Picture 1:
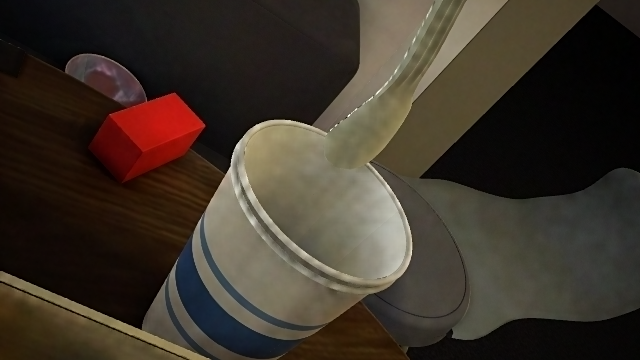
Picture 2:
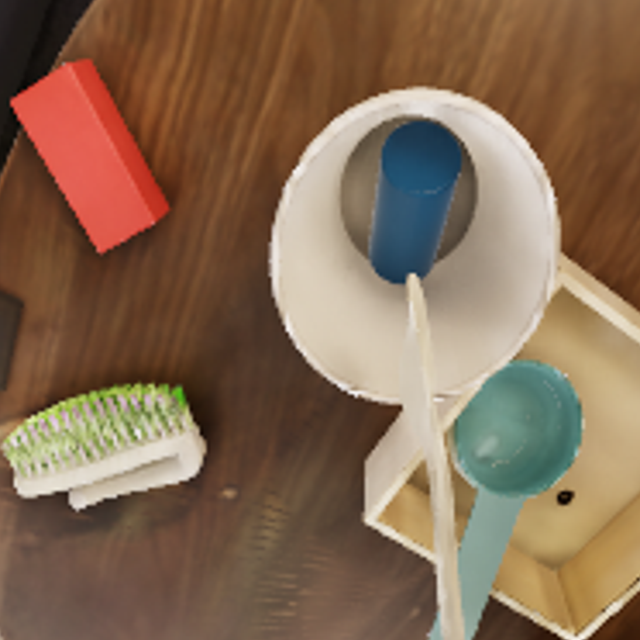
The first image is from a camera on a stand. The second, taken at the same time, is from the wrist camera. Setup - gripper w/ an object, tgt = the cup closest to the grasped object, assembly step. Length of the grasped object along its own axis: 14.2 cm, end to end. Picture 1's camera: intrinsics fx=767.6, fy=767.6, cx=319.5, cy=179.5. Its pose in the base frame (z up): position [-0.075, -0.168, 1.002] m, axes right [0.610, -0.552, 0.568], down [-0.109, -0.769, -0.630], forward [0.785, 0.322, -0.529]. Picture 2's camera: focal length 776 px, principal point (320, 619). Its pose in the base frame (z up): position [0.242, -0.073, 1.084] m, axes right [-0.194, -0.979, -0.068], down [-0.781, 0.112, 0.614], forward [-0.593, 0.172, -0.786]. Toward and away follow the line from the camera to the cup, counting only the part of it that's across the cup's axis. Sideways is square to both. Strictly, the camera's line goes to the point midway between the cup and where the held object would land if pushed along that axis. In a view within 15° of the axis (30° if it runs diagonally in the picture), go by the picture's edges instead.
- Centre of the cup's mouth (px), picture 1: (330, 196)
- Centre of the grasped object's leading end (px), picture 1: (352, 167)
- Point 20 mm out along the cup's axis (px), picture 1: (358, 165)
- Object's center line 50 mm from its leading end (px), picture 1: (398, 90)
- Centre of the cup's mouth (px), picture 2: (411, 266)
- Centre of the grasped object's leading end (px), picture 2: (414, 298)
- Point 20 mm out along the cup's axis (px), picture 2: (412, 284)
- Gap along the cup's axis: 20 mm
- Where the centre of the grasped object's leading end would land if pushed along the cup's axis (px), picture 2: (413, 279)
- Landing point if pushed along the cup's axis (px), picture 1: (324, 197)
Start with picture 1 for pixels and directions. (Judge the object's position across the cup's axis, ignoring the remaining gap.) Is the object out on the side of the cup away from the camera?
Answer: No
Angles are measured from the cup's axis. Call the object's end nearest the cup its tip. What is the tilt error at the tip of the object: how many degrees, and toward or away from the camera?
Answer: 22° away from the camera
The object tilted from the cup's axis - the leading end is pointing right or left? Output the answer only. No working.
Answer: Right
